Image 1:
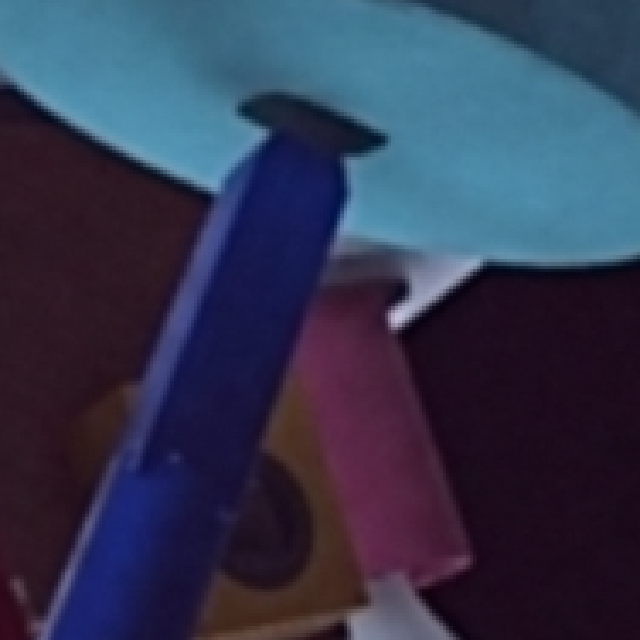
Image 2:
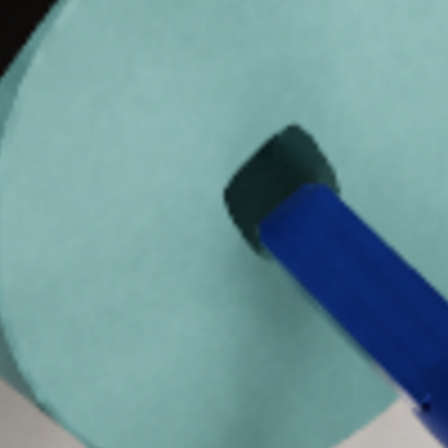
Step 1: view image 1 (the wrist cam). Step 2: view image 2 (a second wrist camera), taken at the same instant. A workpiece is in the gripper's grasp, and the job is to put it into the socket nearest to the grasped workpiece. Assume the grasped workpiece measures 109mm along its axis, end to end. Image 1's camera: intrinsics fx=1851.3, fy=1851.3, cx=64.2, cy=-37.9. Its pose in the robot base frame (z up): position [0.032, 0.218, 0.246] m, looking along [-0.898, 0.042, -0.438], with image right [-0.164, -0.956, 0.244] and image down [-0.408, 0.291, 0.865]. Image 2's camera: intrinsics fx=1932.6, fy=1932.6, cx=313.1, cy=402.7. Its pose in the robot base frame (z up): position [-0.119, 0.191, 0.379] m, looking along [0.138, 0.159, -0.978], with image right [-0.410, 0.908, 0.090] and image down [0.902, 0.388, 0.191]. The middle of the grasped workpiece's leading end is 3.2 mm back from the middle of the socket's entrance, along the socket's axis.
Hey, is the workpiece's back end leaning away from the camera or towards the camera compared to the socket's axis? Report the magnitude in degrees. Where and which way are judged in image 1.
Towards, 11 deg
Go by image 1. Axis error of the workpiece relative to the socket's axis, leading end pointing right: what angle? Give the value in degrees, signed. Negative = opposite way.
3
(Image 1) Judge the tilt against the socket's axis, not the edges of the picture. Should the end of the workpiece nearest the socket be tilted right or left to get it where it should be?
left
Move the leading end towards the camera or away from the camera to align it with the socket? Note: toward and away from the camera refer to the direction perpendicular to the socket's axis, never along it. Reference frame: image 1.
Away
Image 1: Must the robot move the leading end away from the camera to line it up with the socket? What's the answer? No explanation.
Yes
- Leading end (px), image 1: [297, 154]
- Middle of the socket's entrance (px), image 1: [311, 125]
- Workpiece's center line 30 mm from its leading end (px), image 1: [166, 505]
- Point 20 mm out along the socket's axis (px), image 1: [240, 363]
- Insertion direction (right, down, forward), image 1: [0.32, -0.88, 0.34]
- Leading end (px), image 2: [294, 221]
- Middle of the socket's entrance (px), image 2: [282, 193]
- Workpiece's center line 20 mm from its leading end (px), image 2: [409, 335]
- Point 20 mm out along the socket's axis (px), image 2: [412, 261]
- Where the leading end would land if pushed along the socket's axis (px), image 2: [275, 211]
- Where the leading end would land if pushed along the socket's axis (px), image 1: [308, 117]
